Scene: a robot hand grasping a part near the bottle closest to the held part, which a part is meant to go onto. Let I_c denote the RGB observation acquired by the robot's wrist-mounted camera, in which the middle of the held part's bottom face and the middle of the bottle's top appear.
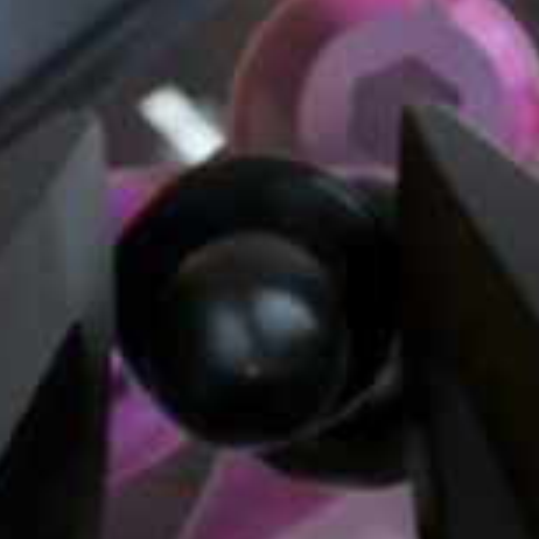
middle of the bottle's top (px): (351, 389)
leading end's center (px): (260, 280)
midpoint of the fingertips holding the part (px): (252, 182)
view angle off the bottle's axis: 14°
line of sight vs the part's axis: 8°

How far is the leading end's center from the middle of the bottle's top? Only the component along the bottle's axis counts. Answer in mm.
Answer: Can't tell exactly when looking along the axis: roughly 0 to 8 mm. A side view would settle it.
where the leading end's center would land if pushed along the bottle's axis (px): (263, 275)
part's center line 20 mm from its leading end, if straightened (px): (231, 320)

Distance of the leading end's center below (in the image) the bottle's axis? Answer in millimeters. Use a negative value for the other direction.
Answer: -10.2
